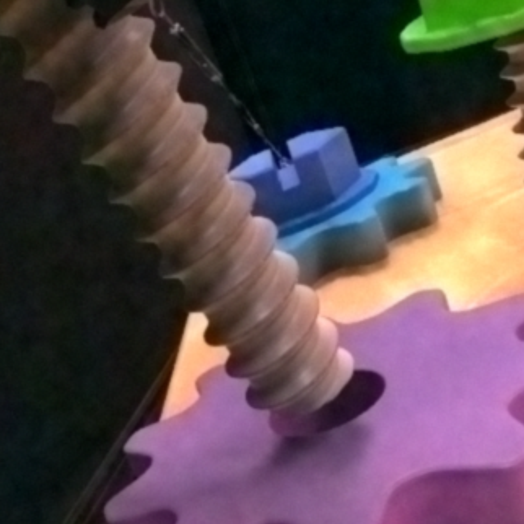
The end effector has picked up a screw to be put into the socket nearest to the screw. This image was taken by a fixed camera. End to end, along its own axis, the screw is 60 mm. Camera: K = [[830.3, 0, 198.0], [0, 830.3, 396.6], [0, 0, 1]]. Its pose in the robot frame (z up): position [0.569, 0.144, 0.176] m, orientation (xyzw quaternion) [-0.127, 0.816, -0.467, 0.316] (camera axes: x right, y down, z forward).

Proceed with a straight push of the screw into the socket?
No. Tilt the screw's tail end 9 degrees right and 5 degrees farther from the camera, pivoting on its bottom. Move the screw 1.1 mm right and 5.6 mm farther from the camera. Then slide it straight in.

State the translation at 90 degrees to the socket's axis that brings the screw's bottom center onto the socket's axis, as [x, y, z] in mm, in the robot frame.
[2.3, -5.2, 0.0]

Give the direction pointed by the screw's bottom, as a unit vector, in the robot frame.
[-0.08, -0.16, -0.98]

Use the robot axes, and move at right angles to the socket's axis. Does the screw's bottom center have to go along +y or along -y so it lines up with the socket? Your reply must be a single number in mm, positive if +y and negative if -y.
-5.2

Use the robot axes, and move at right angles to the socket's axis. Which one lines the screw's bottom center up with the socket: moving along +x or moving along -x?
+x

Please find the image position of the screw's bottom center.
[307, 385]

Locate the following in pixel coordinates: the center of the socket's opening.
[324, 400]

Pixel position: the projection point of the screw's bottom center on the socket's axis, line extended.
[309, 362]

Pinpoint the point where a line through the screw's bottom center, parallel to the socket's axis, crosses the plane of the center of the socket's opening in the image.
[324, 426]
